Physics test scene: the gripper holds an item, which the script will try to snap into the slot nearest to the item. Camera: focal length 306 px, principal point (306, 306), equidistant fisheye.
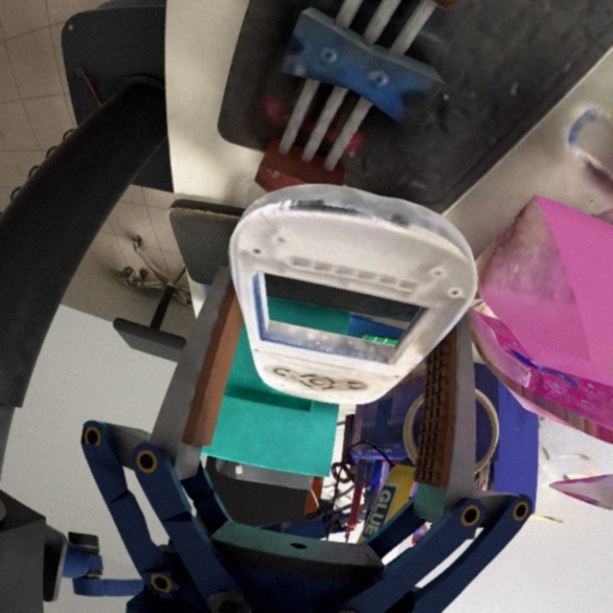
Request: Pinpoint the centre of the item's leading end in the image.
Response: (317, 393)

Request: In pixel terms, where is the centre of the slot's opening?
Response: (258, 391)

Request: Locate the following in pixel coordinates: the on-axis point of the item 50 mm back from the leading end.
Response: (329, 359)

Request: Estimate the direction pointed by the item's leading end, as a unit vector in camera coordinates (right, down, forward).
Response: [-0.07, 0.55, 0.83]

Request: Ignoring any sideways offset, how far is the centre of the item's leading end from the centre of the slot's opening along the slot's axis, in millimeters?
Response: Unclear when looking along the axis: about 0 to 6 mm. A side view would settle it.

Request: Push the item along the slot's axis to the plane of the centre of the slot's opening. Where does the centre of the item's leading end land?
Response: (316, 394)

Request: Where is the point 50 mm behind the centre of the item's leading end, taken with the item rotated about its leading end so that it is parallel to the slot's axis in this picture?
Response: (330, 370)

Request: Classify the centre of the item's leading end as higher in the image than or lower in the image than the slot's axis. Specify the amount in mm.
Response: lower, 1.0 mm

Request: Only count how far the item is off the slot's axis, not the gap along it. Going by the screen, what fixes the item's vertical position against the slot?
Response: Bring it higher

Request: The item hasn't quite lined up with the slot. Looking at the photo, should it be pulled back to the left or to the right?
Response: It should be pulled back to the left.

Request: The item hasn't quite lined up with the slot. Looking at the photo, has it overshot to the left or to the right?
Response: It has overshot to the right.

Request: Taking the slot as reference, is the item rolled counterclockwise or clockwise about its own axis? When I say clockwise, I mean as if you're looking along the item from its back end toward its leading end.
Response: clockwise

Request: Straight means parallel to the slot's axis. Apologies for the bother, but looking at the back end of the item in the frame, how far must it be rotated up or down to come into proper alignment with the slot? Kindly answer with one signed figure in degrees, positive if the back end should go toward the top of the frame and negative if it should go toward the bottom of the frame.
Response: -6°

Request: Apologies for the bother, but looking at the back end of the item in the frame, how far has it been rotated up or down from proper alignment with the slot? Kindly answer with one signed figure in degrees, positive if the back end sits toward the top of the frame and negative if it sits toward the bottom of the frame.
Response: +6°
